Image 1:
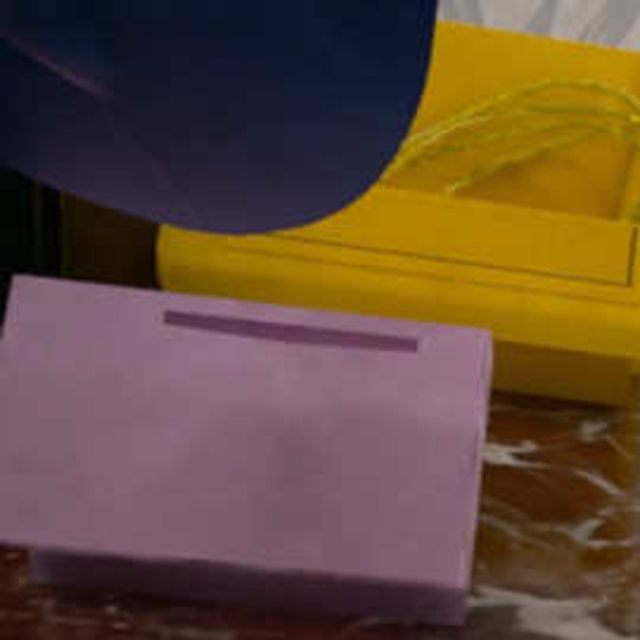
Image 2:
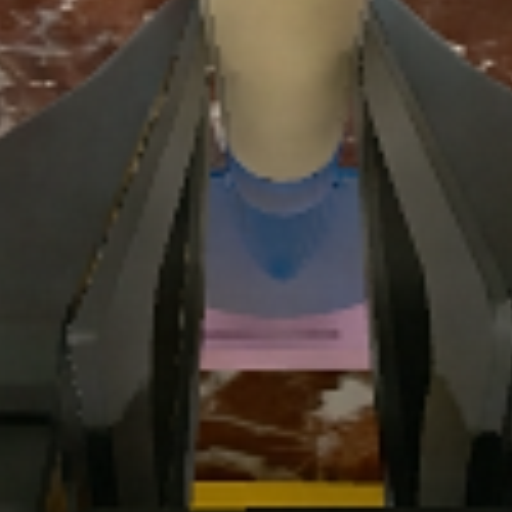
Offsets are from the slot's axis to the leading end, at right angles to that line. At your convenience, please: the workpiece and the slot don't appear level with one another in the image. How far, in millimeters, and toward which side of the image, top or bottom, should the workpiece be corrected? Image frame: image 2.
Toward the top, 4.0 mm
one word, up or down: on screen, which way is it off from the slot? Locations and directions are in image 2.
down
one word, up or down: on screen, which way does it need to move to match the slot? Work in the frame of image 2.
up
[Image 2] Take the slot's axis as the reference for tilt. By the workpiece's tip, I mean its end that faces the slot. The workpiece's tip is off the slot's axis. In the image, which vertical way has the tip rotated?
Up
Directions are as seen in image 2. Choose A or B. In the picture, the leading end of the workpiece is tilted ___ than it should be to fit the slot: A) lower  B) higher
B
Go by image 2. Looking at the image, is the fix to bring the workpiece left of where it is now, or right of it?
The fix is to bring it left.
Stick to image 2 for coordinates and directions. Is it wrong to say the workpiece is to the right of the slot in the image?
No
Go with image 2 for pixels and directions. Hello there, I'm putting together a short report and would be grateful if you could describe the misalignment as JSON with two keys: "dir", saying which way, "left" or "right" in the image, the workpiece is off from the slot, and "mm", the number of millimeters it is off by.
{"dir": "right", "mm": 3.0}
